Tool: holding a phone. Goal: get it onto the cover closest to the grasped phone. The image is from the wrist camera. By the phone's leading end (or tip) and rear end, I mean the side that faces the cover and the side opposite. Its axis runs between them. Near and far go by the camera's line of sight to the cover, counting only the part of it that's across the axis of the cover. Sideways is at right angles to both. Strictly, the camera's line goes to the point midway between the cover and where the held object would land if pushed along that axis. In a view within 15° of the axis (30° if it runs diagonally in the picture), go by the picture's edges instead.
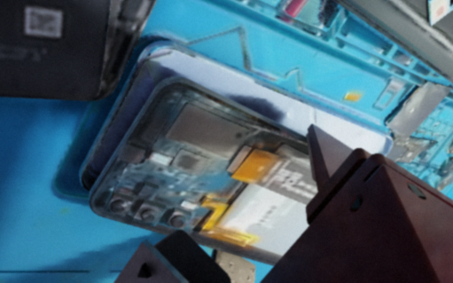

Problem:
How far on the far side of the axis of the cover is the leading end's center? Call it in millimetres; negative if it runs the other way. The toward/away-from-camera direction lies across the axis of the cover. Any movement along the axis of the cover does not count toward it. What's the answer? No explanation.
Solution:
6
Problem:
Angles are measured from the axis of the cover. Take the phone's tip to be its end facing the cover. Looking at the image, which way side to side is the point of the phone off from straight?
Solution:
Right
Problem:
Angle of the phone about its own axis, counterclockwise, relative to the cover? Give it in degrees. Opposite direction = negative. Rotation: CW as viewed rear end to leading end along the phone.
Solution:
-1.5
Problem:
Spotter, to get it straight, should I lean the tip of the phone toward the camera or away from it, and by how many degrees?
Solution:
Toward the camera, 7.5°
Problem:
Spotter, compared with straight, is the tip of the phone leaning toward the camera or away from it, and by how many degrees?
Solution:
Away from the camera, 7.5°
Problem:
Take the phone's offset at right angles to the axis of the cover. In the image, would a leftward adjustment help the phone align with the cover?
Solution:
No
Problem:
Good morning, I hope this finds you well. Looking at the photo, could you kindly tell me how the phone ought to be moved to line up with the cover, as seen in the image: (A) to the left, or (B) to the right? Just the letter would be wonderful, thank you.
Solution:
B
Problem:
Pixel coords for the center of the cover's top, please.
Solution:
[264, 160]
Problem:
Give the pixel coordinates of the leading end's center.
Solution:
[277, 198]
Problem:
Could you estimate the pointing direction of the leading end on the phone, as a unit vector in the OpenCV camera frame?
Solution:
[-0.22, -0.52, 0.82]
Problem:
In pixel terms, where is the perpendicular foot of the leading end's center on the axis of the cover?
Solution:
[281, 186]
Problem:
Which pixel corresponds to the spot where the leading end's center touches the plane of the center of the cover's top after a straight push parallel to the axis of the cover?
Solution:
[261, 172]
